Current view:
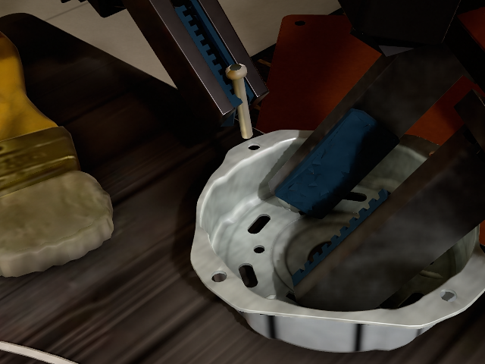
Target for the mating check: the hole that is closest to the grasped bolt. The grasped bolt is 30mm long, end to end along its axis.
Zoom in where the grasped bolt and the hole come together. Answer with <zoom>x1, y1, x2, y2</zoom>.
<zoom>200, 50, 300, 150</zoom>
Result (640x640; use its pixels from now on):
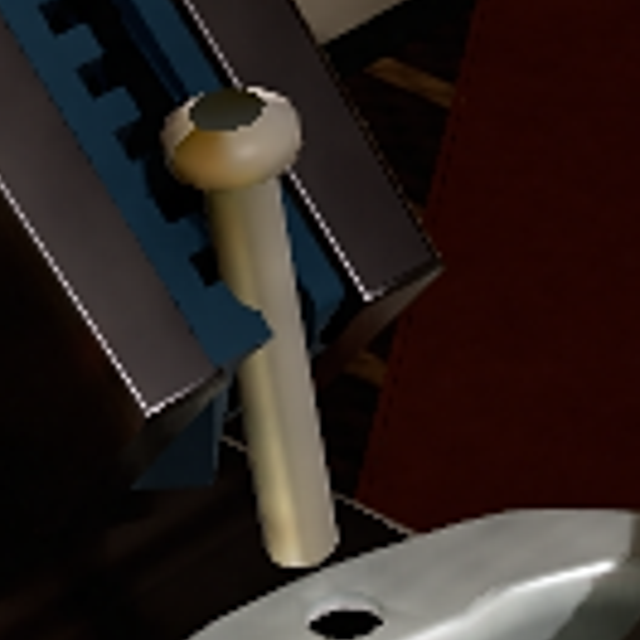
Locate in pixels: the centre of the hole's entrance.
x=344, y=616
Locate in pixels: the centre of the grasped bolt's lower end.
x=303, y=552
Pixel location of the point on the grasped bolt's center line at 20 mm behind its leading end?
x=253, y=267
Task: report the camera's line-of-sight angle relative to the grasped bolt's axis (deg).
52
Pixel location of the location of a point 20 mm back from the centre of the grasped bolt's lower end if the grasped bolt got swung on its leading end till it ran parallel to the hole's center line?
x=281, y=254
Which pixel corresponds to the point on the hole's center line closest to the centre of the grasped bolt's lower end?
x=341, y=575
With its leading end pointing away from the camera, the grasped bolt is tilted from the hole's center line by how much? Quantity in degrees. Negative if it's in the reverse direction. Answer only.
3
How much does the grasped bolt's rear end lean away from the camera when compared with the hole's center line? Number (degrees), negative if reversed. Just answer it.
-3
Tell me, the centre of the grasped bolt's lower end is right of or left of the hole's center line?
Left
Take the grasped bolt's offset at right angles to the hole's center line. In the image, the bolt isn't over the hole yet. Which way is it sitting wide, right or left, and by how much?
Left, 2 mm
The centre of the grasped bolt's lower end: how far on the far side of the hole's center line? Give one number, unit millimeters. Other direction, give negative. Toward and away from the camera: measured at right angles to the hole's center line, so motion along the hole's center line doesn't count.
3
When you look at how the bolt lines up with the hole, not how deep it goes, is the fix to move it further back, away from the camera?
No
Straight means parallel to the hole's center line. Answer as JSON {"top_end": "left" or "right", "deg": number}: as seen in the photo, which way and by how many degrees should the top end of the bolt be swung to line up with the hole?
{"top_end": "right", "deg": 4}
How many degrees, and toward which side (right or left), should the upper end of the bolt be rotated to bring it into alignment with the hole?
4° to the right
